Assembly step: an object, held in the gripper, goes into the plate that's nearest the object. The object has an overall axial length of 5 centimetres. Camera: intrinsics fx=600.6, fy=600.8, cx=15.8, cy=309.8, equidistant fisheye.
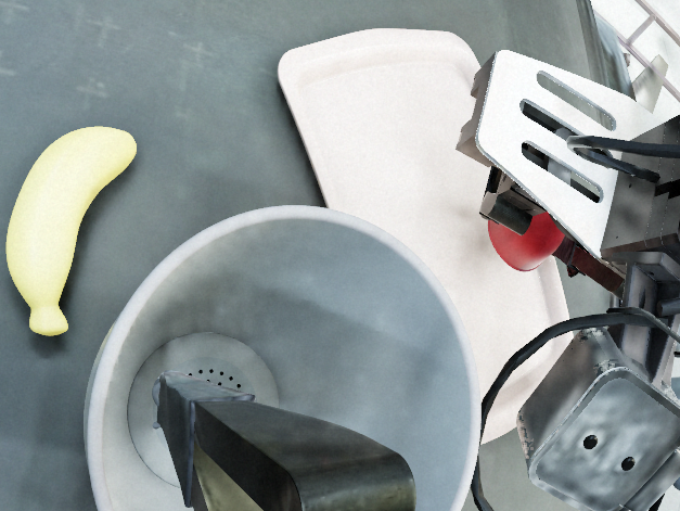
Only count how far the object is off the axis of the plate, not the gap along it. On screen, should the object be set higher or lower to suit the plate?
higher
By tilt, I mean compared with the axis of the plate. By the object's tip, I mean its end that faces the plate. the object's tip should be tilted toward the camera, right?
yes
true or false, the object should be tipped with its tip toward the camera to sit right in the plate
true
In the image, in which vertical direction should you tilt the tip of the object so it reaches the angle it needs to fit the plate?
Up
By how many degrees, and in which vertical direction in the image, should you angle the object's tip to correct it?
10° up
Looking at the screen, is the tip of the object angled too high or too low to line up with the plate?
Too low
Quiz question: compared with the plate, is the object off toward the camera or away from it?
Away from it
